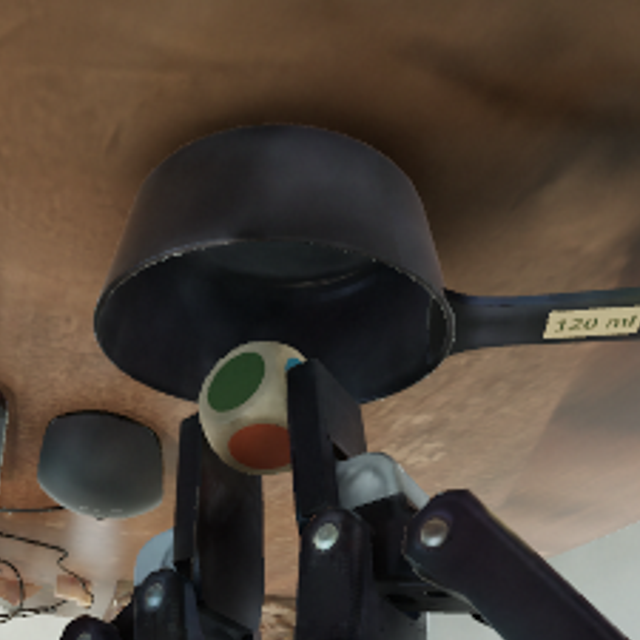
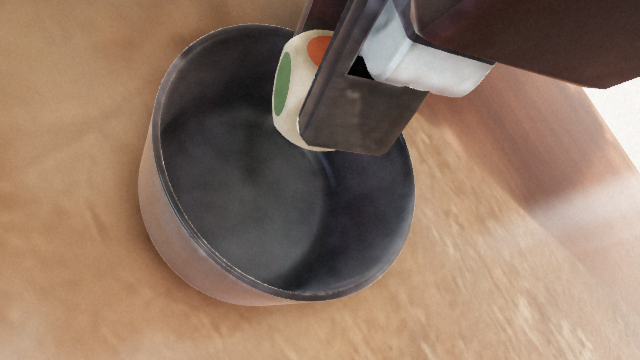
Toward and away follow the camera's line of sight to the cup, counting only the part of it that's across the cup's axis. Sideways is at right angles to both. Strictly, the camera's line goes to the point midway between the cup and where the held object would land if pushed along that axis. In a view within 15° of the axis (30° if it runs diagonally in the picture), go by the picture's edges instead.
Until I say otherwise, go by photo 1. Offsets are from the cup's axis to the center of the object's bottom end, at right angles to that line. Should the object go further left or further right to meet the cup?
right
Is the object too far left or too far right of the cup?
left
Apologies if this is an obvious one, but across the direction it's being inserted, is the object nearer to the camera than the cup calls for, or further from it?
nearer
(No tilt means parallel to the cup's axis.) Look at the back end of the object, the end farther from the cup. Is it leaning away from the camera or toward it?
Toward it
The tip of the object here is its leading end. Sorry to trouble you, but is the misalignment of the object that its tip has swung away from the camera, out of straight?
Yes
